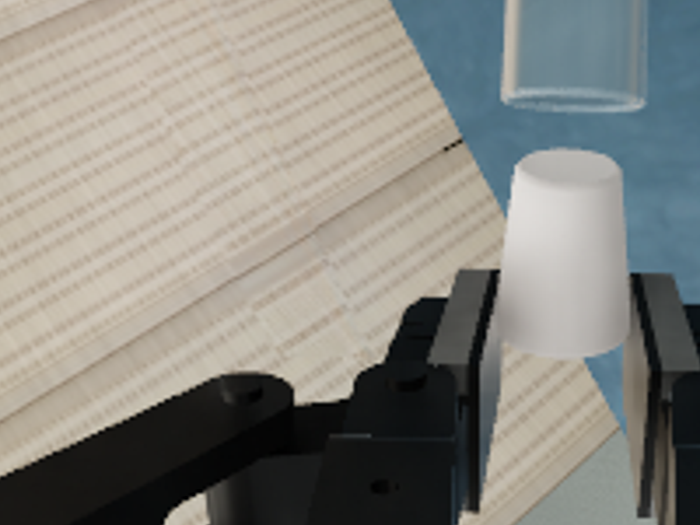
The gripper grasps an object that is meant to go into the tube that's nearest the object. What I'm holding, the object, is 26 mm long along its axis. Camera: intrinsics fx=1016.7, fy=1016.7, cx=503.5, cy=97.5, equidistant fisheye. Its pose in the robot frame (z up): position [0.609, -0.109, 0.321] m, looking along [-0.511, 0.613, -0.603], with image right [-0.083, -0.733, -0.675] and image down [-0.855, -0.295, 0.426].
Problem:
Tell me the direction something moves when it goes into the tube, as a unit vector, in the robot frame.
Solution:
[0.78, 0.33, -0.53]

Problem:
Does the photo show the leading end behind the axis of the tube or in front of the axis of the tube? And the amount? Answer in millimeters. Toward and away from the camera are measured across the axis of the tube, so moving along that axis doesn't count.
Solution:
Can't tell exactly from this view: probably between 4 mm in front and 14 mm behind. I'd look again from closer, or from another side.

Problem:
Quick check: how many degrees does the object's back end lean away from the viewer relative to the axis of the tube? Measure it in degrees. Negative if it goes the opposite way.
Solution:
+24

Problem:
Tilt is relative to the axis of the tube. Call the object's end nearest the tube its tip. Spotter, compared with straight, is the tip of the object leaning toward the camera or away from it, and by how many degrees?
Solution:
Toward the camera, 24°

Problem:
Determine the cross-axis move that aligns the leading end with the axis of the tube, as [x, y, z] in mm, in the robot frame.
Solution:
[-1.2, 0.7, -1.4]

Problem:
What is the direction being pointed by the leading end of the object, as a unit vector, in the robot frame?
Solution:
[0.96, 0.10, -0.25]

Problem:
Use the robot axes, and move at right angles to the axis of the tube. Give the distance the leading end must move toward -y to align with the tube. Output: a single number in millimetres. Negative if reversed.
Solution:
-1
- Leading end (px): (568, 165)
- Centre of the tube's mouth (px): (573, 104)
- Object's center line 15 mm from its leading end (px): (564, 260)
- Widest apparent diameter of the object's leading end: 107 px
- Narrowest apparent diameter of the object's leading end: 37 px
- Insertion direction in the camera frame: [0.05, -0.99, 0.12]
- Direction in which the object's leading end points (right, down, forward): [0.01, -0.96, -0.28]
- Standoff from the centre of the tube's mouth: 9 mm
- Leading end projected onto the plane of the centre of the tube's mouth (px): (570, 103)
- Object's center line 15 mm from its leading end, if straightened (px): (563, 270)
